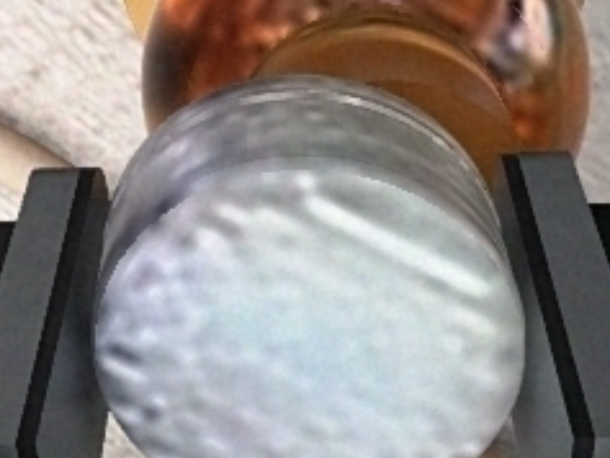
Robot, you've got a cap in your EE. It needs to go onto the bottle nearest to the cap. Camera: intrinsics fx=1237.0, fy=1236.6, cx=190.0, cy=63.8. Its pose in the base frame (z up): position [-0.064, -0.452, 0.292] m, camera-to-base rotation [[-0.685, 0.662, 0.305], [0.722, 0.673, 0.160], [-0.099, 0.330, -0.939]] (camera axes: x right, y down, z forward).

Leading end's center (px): [300, 251]
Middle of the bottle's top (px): [385, 228]
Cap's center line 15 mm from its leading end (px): [299, 336]
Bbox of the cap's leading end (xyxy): [106, 72, 498, 409]
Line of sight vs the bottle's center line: 27°
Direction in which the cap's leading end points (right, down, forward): [0.08, -0.39, 0.92]
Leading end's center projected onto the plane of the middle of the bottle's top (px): [300, 226]
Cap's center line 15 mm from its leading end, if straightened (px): [297, 327]
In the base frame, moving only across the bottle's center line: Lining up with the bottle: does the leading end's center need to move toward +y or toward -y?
+y
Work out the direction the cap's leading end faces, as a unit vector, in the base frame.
[-0.04, -0.06, -1.00]
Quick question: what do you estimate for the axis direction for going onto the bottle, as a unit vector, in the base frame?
[0.00, 0.00, -1.00]
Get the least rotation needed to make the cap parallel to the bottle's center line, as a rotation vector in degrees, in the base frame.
[3, -2, 0]
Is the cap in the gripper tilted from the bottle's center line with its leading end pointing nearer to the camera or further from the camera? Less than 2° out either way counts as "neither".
Nearer
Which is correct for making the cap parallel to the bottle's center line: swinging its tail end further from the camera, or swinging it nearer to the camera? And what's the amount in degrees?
Nearer, 4°
